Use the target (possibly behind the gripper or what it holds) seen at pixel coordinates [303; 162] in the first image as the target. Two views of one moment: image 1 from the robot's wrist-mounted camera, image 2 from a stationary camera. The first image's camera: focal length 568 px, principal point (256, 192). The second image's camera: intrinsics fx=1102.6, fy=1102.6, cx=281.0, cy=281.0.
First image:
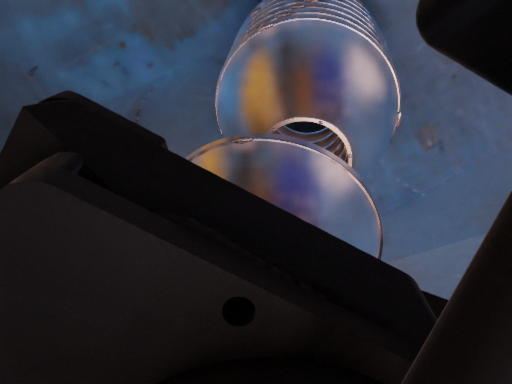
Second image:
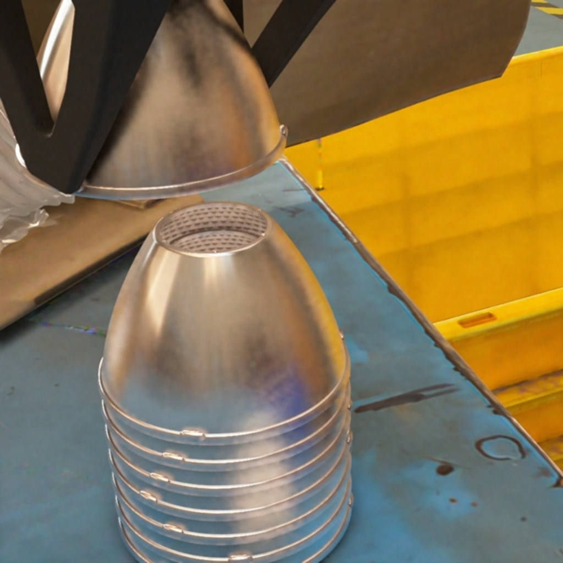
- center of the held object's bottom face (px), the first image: (266, 237)
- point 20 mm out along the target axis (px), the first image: (301, 194)
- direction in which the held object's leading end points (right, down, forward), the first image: [0.12, -0.51, 0.85]
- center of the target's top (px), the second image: (213, 226)
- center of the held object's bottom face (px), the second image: (152, 146)
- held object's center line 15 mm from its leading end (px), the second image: (147, 92)
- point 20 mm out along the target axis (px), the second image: (208, 156)
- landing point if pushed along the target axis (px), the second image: (158, 208)
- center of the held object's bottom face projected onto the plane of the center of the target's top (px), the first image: (270, 205)
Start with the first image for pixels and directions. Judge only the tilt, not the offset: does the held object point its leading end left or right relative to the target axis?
right
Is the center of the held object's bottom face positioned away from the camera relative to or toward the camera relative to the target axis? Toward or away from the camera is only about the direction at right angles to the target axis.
away
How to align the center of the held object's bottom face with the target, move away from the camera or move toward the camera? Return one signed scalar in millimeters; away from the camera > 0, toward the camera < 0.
-17.8
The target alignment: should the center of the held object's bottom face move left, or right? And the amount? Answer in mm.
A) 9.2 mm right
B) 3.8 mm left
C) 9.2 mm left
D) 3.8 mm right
A
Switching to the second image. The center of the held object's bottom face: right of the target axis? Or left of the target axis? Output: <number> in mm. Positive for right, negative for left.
-14.3
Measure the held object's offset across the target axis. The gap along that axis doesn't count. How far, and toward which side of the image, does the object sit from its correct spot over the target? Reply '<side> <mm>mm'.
left 14.3mm
